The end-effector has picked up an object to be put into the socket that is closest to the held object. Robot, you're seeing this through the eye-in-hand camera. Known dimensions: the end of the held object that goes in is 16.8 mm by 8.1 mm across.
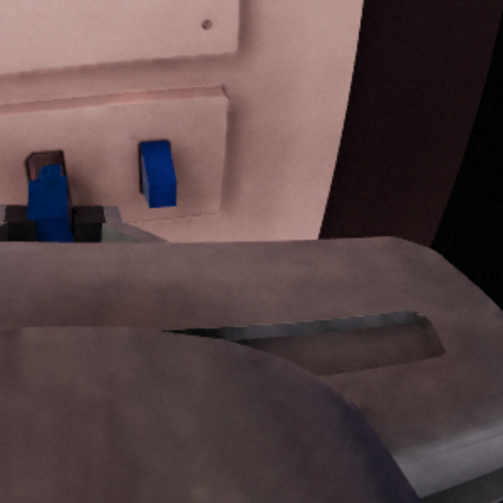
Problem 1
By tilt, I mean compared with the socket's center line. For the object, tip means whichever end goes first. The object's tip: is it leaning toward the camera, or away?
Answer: toward
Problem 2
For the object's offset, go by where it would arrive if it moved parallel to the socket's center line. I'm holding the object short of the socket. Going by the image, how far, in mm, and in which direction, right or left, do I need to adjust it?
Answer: 2 mm, left
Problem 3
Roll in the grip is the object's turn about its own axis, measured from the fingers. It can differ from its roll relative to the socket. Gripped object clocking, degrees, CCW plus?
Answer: +11°
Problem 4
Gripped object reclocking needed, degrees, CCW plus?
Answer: -11°
